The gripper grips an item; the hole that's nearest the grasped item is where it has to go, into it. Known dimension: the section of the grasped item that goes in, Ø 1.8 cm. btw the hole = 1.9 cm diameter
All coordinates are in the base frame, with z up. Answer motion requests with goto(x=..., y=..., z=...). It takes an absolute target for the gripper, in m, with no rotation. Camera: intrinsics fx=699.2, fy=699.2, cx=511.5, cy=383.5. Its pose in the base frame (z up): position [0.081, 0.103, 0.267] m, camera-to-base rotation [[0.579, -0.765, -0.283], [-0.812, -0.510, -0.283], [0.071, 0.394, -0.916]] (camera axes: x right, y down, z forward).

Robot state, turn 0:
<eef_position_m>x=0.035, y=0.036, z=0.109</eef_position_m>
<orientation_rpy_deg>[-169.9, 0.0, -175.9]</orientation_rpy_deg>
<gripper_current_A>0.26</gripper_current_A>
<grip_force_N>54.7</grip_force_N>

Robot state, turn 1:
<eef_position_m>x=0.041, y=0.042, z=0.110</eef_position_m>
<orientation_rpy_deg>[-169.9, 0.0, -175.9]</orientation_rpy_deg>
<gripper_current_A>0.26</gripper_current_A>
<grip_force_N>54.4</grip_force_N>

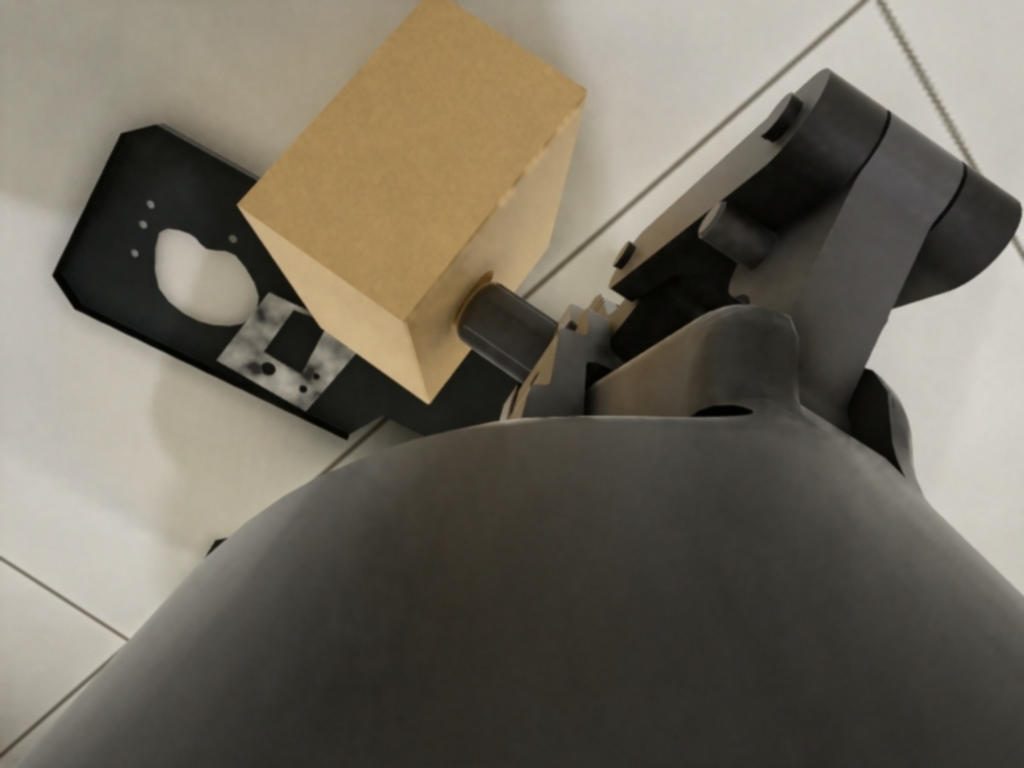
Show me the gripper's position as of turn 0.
x=0.035, y=0.036, z=0.109

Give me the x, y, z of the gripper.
x=0.041, y=0.042, z=0.110

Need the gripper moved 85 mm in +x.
goto(x=0.126, y=0.042, z=0.110)
